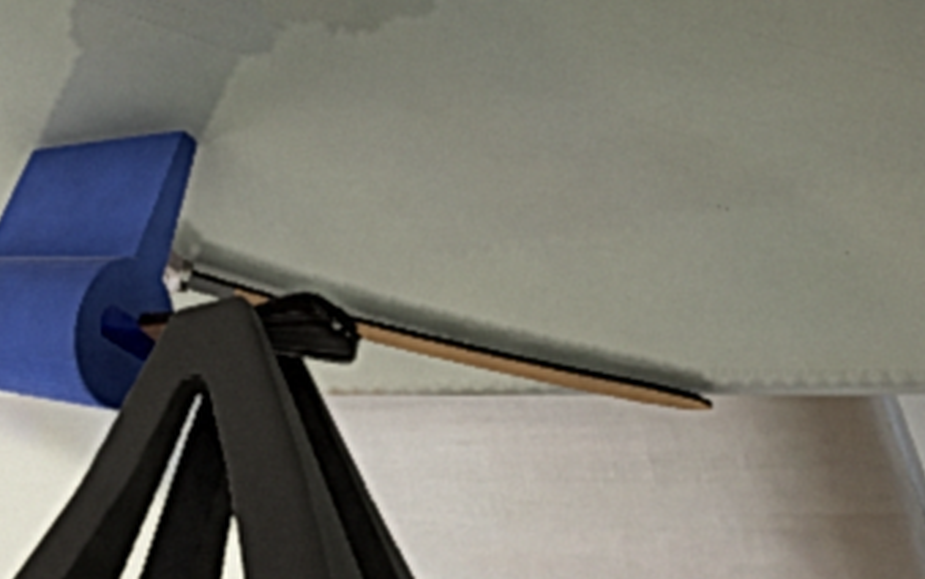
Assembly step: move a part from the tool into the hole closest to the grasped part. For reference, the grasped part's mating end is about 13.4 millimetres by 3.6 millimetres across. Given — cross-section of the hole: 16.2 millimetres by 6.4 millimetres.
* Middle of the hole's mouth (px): [128, 333]
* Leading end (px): [153, 333]
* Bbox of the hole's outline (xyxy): [100, 304, 155, 361]
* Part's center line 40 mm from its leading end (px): [347, 328]
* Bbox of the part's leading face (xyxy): [134, 312, 172, 354]
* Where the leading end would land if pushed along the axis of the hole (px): [146, 333]
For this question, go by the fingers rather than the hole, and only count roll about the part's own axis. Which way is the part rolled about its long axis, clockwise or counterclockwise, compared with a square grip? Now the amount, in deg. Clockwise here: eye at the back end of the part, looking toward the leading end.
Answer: Clockwise, 6 degrees
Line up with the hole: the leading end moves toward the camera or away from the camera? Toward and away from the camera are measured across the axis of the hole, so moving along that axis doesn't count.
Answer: Toward
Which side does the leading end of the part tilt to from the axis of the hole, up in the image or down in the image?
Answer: Down
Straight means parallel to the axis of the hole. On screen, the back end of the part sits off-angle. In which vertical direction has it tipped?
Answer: Up
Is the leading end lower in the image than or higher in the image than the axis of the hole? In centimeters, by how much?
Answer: Higher, 0.03 cm
